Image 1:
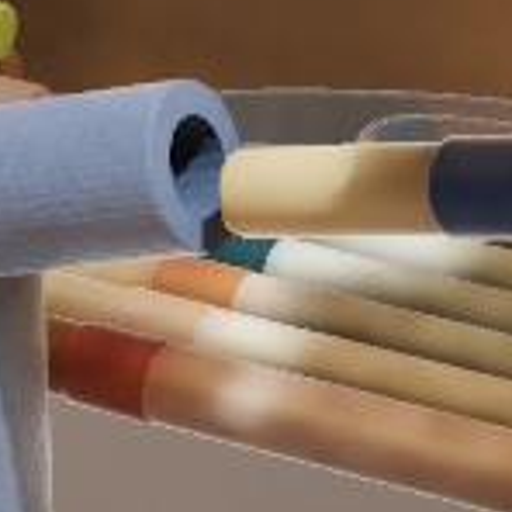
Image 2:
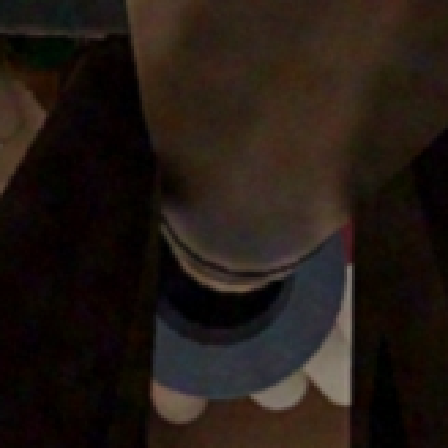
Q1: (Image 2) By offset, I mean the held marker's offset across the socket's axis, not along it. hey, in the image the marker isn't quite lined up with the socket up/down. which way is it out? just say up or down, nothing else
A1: up
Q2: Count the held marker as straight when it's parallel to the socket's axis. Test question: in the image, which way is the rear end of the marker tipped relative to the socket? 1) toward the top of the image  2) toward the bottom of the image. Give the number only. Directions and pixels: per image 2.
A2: 1
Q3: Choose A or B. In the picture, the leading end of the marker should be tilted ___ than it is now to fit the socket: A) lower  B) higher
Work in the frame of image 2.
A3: B
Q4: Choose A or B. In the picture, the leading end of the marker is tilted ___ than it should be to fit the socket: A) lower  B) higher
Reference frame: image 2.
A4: A
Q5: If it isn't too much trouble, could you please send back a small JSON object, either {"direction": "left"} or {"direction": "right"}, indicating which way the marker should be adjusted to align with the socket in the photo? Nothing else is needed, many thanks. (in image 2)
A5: {"direction": "left"}
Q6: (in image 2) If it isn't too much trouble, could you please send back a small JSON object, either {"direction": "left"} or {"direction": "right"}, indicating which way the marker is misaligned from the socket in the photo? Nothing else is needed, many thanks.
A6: {"direction": "right"}
